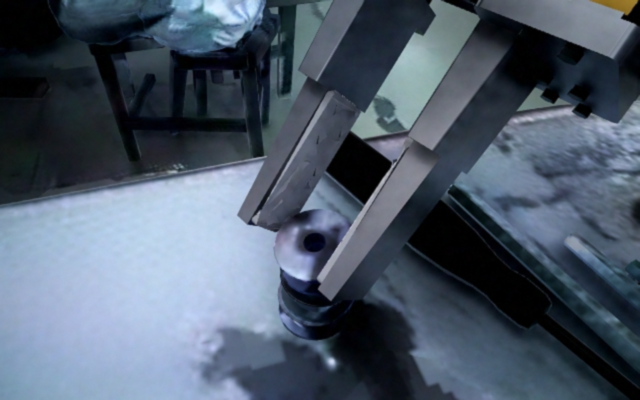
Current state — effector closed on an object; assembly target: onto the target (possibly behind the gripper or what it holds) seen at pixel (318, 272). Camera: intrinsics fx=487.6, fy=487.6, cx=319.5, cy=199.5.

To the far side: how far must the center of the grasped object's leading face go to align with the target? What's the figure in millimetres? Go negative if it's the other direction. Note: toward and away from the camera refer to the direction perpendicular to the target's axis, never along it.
-0.5

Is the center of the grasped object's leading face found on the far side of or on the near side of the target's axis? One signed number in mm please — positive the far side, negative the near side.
0.5

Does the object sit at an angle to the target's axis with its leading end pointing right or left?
right

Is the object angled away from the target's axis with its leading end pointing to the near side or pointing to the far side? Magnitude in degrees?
7° to the far side

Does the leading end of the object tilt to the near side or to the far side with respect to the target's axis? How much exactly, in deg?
7° to the far side

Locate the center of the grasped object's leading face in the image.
(318, 259)

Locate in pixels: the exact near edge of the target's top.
(317, 306)

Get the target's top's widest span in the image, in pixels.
78

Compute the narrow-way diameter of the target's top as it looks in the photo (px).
64

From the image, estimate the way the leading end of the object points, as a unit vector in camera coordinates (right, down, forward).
[0.12, 0.60, 0.79]

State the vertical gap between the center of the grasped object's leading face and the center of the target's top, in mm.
5.4

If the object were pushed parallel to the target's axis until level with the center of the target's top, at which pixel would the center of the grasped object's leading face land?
(318, 271)
